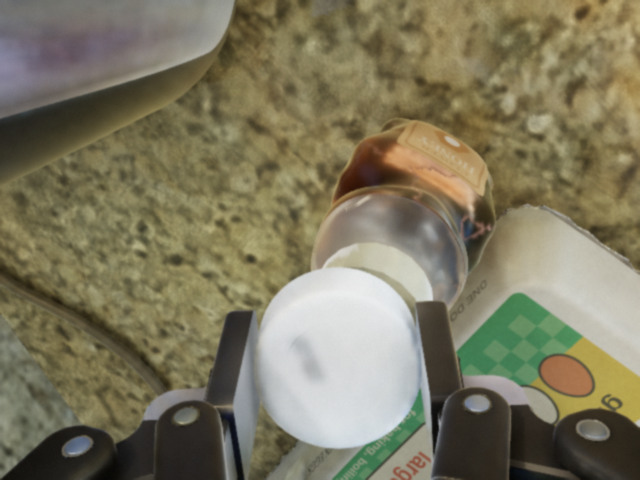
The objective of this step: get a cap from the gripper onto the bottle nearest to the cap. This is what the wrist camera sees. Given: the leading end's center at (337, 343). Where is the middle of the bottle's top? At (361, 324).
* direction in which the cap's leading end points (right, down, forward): [0.04, -0.20, 0.98]
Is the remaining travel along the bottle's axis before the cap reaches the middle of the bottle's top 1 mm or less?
no
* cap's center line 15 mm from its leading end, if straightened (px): (321, 377)
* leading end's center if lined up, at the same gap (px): (349, 351)
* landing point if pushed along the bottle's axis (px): (350, 317)
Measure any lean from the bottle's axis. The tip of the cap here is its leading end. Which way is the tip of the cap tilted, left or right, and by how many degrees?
Left, 8.8 degrees
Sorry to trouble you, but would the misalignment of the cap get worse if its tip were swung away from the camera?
Yes
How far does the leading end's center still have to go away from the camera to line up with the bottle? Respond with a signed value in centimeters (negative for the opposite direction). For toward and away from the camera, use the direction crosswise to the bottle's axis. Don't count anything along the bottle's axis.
0.05
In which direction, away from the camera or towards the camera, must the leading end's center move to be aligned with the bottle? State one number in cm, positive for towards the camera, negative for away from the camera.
-0.05
